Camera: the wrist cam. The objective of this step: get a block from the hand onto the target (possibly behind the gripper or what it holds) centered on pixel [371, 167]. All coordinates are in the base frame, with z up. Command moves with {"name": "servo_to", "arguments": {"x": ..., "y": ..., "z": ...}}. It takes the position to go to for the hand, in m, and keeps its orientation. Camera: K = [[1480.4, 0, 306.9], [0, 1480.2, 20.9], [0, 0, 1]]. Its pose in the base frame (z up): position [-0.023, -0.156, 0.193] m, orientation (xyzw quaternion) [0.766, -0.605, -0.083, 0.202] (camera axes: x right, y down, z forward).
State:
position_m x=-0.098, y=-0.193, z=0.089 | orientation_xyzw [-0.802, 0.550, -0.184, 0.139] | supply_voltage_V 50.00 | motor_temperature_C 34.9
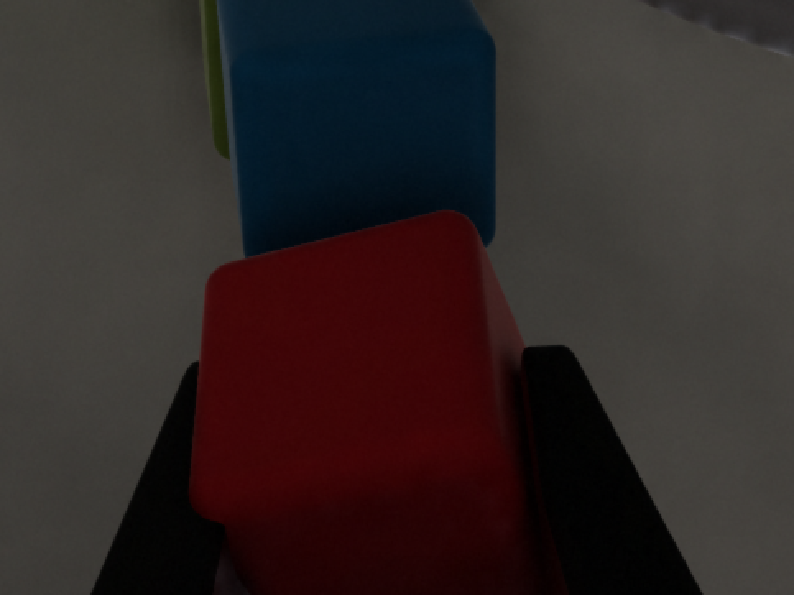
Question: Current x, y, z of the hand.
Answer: x=-0.098, y=-0.193, z=0.089

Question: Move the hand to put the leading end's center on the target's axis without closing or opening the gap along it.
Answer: {"name": "servo_to", "arguments": {"x": -0.090, "y": -0.193, "z": 0.089}}
